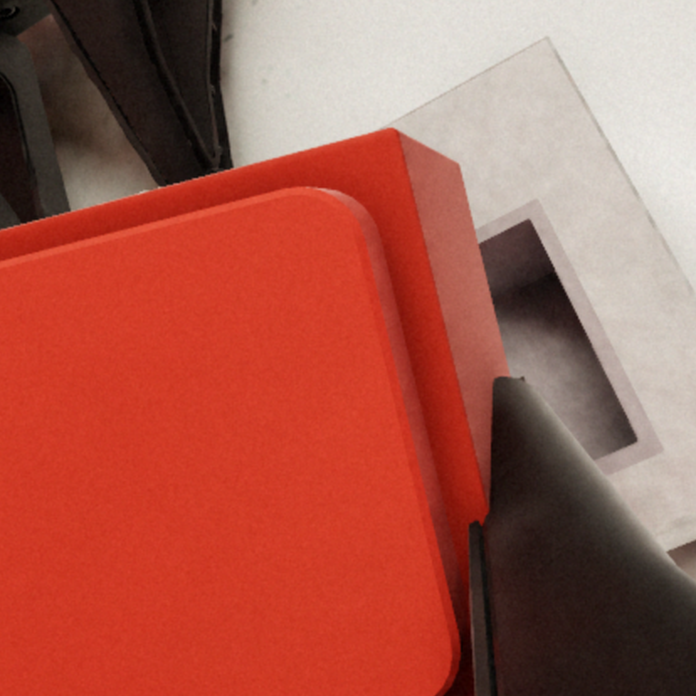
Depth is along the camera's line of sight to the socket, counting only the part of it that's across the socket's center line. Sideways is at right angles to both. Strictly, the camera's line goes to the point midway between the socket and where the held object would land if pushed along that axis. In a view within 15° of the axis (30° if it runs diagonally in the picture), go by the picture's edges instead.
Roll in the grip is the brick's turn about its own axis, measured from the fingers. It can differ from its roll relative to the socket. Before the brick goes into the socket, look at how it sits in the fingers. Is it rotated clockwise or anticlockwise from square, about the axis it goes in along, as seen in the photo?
It's rotated clockwise from square.
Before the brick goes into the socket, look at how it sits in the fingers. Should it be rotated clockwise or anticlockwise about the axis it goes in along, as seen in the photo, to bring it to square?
It should be rotated anticlockwise.
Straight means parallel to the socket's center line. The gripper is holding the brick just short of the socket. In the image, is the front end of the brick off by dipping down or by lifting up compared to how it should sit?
up
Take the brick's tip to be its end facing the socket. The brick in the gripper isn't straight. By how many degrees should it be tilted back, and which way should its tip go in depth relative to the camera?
22°, tip toward the camera
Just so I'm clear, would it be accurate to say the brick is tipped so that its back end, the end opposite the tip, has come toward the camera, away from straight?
Yes
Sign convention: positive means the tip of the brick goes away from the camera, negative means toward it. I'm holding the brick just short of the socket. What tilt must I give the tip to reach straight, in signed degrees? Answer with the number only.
-22
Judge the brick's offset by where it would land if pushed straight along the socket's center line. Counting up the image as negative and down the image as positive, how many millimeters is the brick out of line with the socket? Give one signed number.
+5 mm
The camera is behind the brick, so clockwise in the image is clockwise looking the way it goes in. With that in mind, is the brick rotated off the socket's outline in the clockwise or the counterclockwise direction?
It's rotated off in the clockwise direction.
